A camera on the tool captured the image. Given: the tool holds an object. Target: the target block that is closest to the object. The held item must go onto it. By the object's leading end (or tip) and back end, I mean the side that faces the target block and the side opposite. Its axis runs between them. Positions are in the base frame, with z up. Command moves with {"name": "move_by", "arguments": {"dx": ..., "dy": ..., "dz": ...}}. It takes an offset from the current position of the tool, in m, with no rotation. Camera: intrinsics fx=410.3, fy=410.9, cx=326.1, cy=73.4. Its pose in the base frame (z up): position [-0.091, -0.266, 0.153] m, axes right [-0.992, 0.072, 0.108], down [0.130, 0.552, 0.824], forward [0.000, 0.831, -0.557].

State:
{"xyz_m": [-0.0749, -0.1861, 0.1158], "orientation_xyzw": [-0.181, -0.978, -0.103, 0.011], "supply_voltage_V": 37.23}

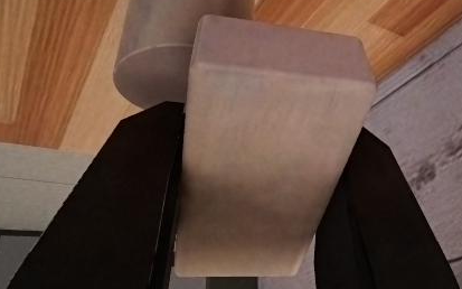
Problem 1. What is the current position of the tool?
[-0.0749, -0.1861, 0.1158]

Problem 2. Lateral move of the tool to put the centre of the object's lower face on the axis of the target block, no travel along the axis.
{"name": "move_by", "arguments": {"dx": 0.0137, "dy": -0.0083, "dz": 0.0000}}

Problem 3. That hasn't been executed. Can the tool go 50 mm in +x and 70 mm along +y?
{"name": "move_by", "arguments": {"dx": 0.0500, "dy": 0.0700, "dz": 0.0000}}
